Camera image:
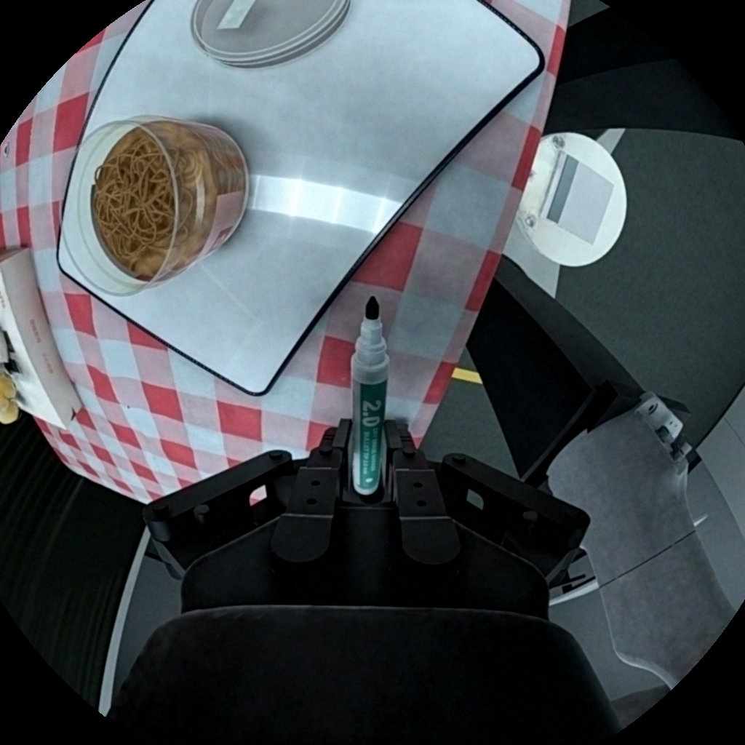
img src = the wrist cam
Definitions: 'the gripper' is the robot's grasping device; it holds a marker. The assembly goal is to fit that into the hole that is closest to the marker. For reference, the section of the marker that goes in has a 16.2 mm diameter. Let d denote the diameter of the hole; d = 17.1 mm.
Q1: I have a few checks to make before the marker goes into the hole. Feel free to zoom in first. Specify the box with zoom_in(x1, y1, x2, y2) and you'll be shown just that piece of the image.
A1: zoom_in(310, 430, 410, 530)
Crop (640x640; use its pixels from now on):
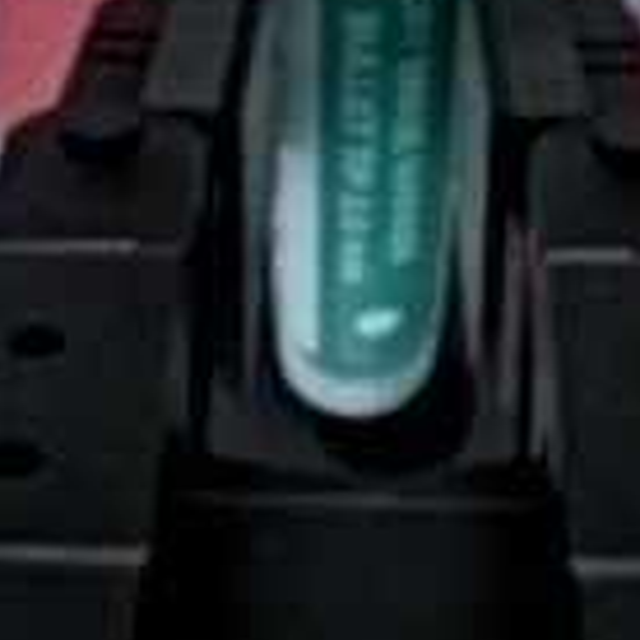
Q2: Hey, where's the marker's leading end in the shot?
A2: [356, 356]
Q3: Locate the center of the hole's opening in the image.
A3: [392, 401]
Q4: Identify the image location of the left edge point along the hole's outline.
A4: [308, 396]
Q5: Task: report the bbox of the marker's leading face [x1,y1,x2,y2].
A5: [281, 294, 431, 420]
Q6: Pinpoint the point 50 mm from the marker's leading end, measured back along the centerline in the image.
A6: [367, 37]
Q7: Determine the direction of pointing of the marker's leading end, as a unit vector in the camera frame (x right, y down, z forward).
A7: [-0.03, 0.80, 0.60]
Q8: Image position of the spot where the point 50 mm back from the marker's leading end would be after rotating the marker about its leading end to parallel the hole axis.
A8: [368, 39]
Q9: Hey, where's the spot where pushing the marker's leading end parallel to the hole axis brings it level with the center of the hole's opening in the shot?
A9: [356, 368]
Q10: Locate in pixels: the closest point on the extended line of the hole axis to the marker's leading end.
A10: [393, 389]
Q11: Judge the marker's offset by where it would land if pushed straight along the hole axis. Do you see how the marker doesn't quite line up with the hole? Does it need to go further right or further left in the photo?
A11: It needs to go further right.
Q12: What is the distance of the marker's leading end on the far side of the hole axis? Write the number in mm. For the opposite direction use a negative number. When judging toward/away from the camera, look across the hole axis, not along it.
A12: +4
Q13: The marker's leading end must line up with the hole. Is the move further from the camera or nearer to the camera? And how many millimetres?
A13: nearer, 4 mm
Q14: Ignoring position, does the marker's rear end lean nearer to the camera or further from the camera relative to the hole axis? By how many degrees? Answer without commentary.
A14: 0 deg
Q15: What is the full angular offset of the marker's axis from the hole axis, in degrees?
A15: 0 deg
